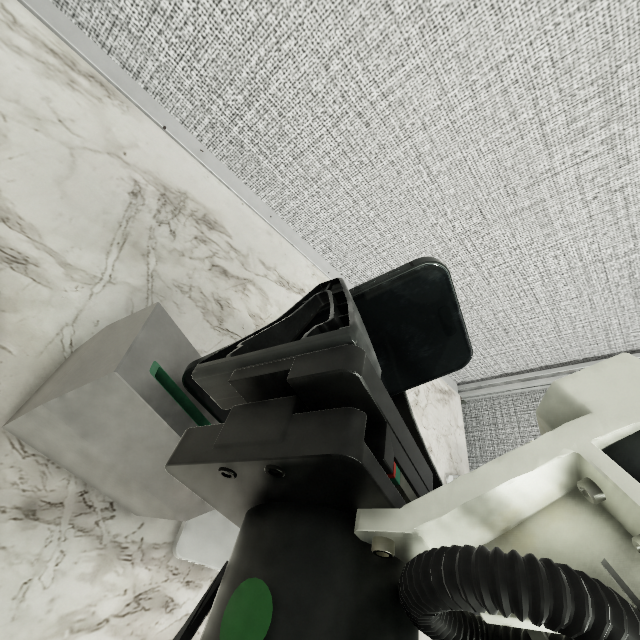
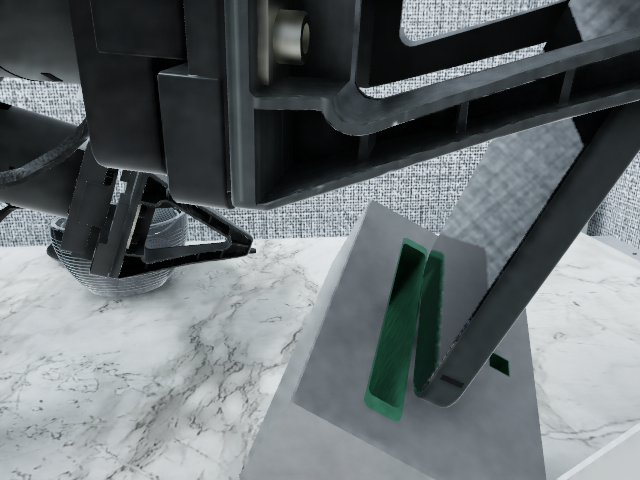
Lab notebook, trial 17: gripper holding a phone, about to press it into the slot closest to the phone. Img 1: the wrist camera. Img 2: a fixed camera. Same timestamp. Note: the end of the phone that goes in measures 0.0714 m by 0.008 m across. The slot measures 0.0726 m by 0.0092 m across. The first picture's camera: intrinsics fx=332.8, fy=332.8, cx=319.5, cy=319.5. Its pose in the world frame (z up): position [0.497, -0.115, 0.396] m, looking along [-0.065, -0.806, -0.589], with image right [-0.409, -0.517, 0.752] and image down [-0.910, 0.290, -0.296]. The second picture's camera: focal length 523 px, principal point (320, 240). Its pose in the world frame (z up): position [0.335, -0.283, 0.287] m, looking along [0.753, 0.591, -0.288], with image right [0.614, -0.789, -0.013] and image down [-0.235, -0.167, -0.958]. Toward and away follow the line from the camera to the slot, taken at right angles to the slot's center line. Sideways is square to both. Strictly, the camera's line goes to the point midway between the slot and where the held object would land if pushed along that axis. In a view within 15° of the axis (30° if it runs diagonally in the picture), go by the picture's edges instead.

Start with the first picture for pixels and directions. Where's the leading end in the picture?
(214, 413)
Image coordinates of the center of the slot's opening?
(197, 417)
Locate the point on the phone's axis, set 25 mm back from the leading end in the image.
(251, 397)
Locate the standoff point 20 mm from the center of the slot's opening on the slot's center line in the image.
(230, 403)
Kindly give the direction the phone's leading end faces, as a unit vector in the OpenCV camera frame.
[-0.90, 0.41, 0.18]
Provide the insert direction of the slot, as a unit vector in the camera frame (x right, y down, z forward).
[-0.91, 0.40, 0.07]
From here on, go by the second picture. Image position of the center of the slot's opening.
(402, 310)
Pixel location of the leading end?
(429, 328)
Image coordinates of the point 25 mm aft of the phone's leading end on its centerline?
(472, 260)
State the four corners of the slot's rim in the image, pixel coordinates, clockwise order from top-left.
(403, 242), (426, 254), (400, 410), (367, 392)
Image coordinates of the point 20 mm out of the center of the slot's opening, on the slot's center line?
(438, 264)
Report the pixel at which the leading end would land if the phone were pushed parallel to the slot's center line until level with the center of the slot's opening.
(420, 338)
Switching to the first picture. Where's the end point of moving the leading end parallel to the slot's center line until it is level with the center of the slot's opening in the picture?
(207, 416)
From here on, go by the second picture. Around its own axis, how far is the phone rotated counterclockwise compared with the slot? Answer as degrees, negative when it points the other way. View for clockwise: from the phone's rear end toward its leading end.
0.6
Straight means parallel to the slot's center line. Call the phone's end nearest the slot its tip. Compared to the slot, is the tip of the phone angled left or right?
Right.
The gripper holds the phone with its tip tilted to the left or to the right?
The tip is tilted to the right.
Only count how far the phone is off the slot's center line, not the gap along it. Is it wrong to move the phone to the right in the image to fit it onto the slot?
Yes
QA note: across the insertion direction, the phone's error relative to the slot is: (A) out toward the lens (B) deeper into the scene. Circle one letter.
A
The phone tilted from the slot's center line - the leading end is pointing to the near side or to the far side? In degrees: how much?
near side, 1.8 degrees
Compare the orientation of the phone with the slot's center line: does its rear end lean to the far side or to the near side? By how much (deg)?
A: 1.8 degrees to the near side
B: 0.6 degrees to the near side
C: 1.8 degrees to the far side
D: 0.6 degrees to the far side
C
